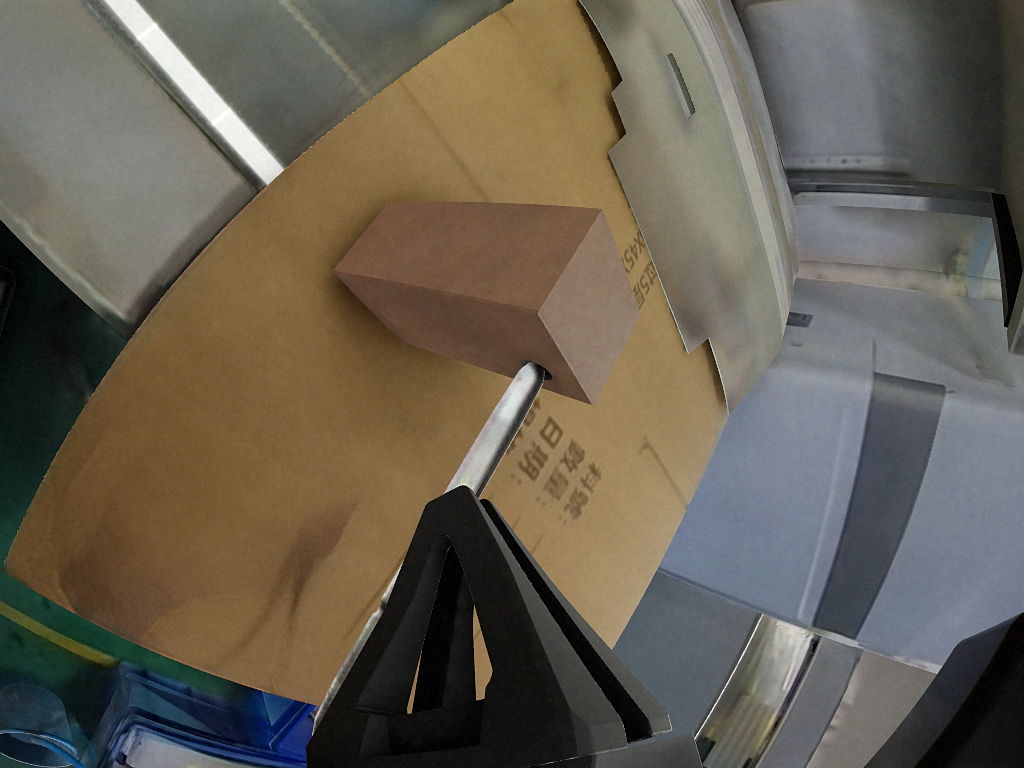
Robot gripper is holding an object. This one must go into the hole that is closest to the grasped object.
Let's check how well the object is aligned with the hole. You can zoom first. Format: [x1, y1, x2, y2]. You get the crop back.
[440, 300, 580, 440]
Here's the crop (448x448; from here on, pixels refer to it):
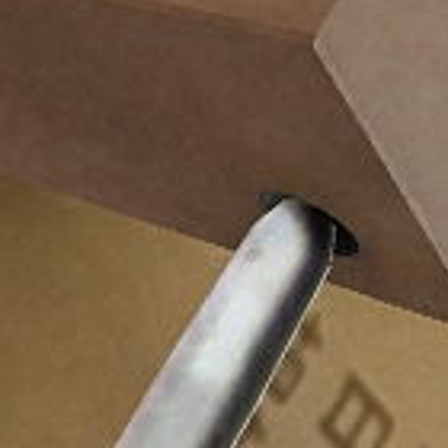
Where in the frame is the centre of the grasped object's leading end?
[311, 213]
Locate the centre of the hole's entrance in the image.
[311, 225]
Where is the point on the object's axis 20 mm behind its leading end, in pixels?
[208, 388]
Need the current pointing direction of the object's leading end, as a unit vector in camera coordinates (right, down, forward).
[0.49, -0.82, 0.30]
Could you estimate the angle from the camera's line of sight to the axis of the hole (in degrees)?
71°
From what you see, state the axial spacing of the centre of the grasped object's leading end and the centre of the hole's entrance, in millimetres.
1.5 mm
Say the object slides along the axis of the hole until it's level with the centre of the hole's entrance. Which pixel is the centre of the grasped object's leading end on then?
[318, 200]
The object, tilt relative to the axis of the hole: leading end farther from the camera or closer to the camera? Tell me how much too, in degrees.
farther, 1°
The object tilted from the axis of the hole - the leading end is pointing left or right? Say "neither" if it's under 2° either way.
neither
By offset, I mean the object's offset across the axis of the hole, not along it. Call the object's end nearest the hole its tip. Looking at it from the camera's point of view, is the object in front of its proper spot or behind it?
front
